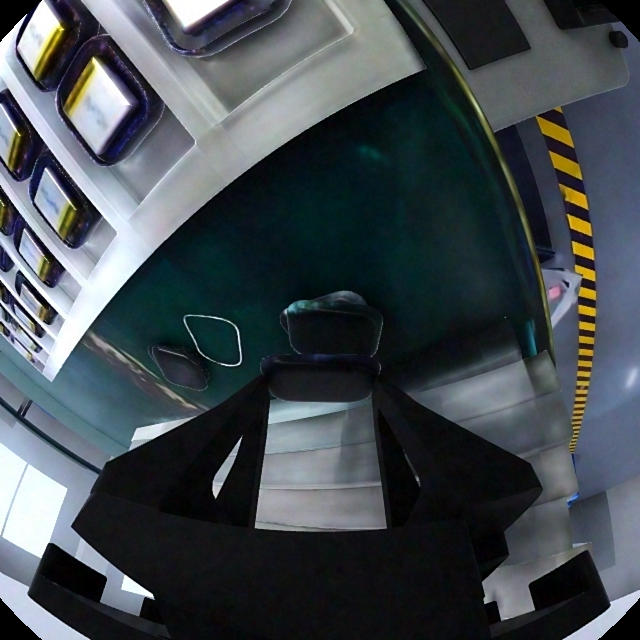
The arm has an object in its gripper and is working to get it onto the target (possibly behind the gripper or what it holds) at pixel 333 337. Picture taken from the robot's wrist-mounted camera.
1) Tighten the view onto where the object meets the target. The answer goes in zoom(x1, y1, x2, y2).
zoom(210, 230, 440, 460)
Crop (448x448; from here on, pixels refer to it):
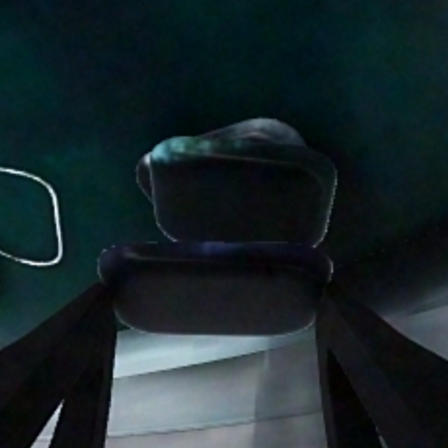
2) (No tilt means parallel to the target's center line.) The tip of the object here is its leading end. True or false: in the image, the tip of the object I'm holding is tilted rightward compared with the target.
False
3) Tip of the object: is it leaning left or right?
Left.
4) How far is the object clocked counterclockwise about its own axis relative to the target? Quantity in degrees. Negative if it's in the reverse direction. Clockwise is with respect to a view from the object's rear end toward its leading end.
0
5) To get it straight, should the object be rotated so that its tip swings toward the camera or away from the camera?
Away from the camera
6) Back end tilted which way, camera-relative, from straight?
Away from the camera.
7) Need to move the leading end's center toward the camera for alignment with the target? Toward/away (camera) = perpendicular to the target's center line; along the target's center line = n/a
no
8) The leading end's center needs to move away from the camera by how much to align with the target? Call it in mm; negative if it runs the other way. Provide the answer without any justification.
6.1
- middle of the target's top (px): (239, 209)
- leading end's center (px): (215, 290)
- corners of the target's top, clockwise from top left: (149, 150), (334, 165), (315, 260), (160, 245)
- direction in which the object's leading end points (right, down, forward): [0.03, -0.78, 0.62]
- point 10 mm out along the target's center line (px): (235, 240)
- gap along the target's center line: 29.2 mm
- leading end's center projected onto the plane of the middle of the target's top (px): (230, 191)
